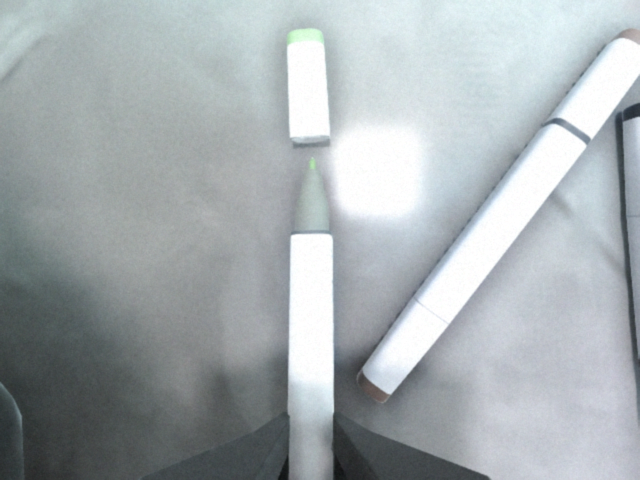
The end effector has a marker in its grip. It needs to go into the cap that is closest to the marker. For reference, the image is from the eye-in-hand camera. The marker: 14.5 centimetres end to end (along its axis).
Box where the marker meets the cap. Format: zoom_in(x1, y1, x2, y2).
zoom_in(250, 120, 370, 240)
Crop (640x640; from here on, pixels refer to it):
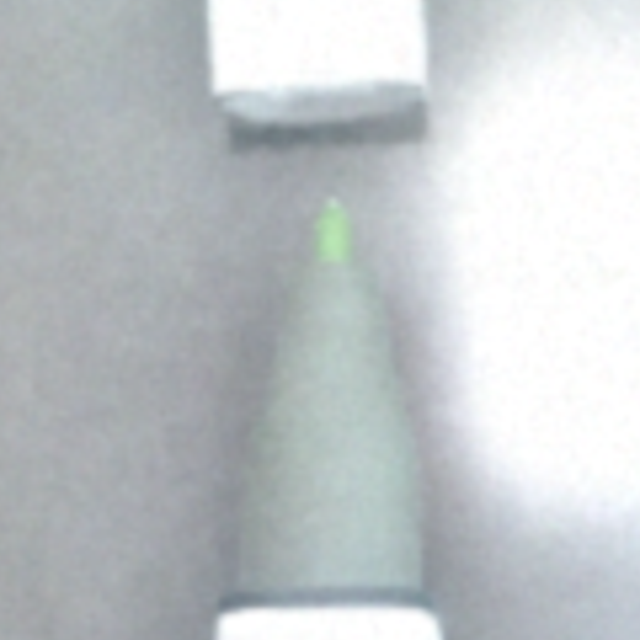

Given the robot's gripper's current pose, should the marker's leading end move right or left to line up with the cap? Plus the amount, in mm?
0.5 mm left

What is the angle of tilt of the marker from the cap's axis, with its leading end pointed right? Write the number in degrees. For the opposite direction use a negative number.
3

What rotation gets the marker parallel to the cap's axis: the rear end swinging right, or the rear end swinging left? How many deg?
3° right

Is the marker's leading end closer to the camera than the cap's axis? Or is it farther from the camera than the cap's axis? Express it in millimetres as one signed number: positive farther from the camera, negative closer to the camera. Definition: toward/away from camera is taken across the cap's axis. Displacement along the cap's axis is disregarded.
0.4

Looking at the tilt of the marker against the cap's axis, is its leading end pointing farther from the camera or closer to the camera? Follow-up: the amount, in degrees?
16° farther

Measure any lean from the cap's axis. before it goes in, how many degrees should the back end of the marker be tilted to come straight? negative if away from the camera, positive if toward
-16°
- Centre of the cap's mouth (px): [322, 106]
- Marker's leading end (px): [333, 197]
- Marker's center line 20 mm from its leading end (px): [332, 474]
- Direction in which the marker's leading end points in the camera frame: [0.00, -0.98, 0.22]
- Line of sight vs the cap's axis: 79°

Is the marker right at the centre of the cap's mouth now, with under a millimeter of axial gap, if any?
No
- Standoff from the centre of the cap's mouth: 6.2 mm
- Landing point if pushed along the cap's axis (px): [329, 107]
